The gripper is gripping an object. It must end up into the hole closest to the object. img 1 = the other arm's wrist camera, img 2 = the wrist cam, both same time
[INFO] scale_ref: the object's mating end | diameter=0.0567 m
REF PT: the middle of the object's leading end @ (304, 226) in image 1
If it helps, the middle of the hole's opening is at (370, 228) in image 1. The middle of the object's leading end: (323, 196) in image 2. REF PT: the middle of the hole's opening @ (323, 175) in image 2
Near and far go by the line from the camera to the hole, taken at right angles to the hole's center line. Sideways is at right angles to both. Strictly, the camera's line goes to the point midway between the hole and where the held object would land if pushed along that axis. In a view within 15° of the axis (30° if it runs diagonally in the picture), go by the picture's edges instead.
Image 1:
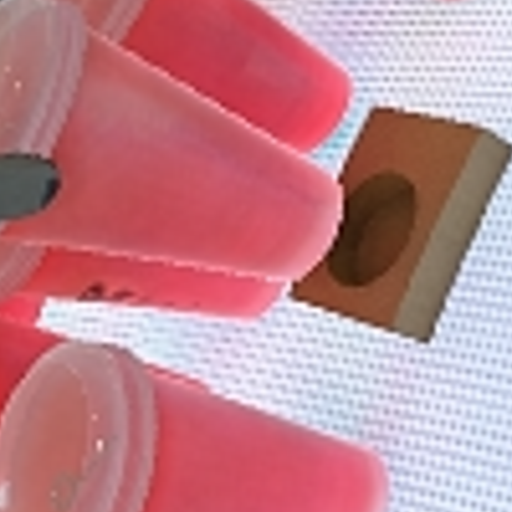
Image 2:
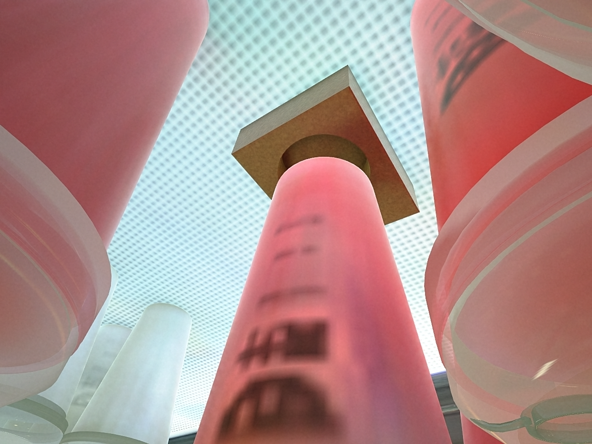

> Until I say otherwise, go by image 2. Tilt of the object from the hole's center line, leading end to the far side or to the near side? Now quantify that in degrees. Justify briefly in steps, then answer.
If it were straight, the object would be seen about 39° from end-on
It's seen about 38° from end-on
Its tail end leans 39 - 38 = 1° to the near side, so its leading end points to the far side
So: Far side, 1°

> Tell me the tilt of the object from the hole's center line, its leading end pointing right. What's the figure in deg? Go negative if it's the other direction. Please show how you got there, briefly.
Leading end at (323, 196)
50 mm back along its center line: (323, 266)
If it were straight, that would be at (321, 267)
The difference has a component of 1.9 px right
At about 2.27 px/mm, that's 1.9 / 2.27 = 0.8 mm
Its tail end leans asin(0.8 / 50) = 1° that way, so its leading end points left
So: -1

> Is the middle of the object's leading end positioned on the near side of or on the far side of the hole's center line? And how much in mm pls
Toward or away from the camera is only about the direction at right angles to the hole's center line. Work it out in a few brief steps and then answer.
Image 2: leading end at (323, 196), hole at (323, 175)
Image 1: leading end at (304, 226), hole at (370, 228)
Let g be the gap along the axis, d the offset away from image 2's camera, and s the offset to the right in image 2
s ≈ 0.7 mm
In image 2 it looks 11.4 mm out along the axis: 0.58 g + 0.81 d = 11.4
In image 1 it looks 30.5 mm out along the axis: 0.72 g - 0.32 d + 0.61 s = 30.5
Solving: g = 36.4 mm, d = -12.0 mm
So: Near side, 12.0 mm
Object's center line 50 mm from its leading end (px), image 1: (229, 198)
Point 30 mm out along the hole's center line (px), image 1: (330, 212)
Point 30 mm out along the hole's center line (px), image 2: (322, 205)
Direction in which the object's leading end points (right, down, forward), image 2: [0.06, -0.67, 0.74]
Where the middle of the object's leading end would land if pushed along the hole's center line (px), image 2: (325, 159)
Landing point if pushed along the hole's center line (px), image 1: (352, 245)
